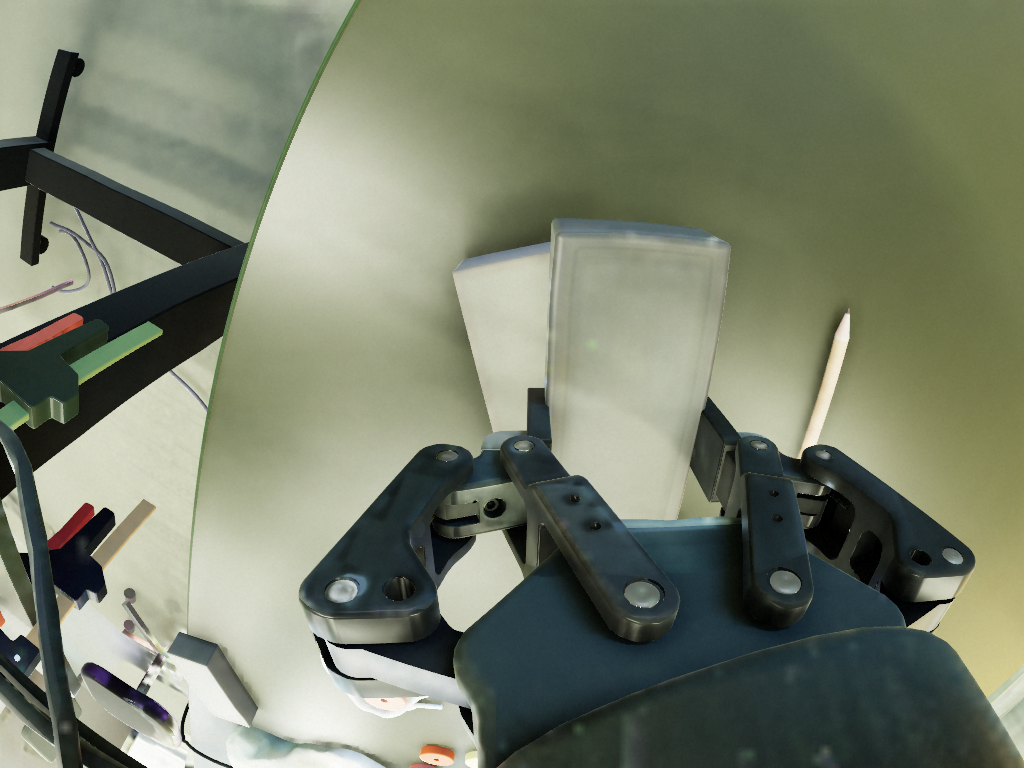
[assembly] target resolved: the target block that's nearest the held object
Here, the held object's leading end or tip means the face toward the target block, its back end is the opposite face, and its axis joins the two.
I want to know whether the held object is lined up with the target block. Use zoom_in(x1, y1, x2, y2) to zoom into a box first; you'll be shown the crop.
zoom_in(360, 148, 980, 768)
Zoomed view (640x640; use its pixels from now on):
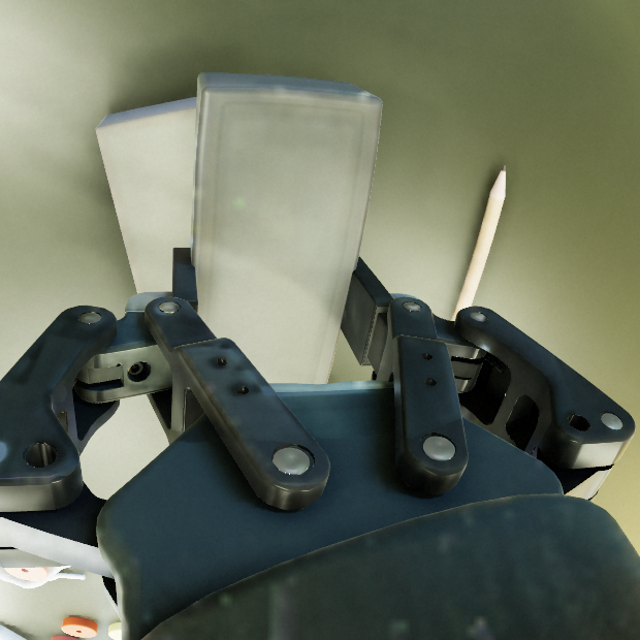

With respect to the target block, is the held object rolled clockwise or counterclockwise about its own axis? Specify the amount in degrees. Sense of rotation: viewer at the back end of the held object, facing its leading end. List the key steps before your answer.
Across its leading end, its midline runs from [189, 251] to [326, 256]
Matched to the target block, that would run from [190, 265] to [326, 242]
So it's rolled about 13° clockwise
=> Clockwise, 13 deg

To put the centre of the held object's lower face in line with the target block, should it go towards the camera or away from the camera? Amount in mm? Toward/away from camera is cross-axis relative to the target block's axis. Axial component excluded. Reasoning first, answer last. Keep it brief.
Leading end at [259, 254], target block at [189, 263]
Gap along the axis ≈ 24.4 mm
Pushed straight on, it lands at [250, 227]
Its miss has a component of 24.8 px towards the camera
Scale that way ≈ 2.24 px/mm
Offset = 24.8 / 2.24 = 11.1 mm
=> Away, 11.1 mm

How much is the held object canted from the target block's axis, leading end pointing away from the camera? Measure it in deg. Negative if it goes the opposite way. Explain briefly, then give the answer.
Leading end at [259, 254]
20 mm back along its center line: [267, 282]
If it were straight, that would be at [268, 280]
The difference has a component of 1.7 px away from the camera
At about 2.7 px/mm, that's 1.7 / 2.7 = 0.6 mm
Its back end leans asin(0.6 / 20) = 2° that way, so its leading end points towards the camera
=> -2

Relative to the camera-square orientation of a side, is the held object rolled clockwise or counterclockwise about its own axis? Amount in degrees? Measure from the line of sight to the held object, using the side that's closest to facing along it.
Clockwise, 21 deg
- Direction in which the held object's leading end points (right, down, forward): [0.04, -0.44, 0.90]
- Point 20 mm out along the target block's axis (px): [189, 287]
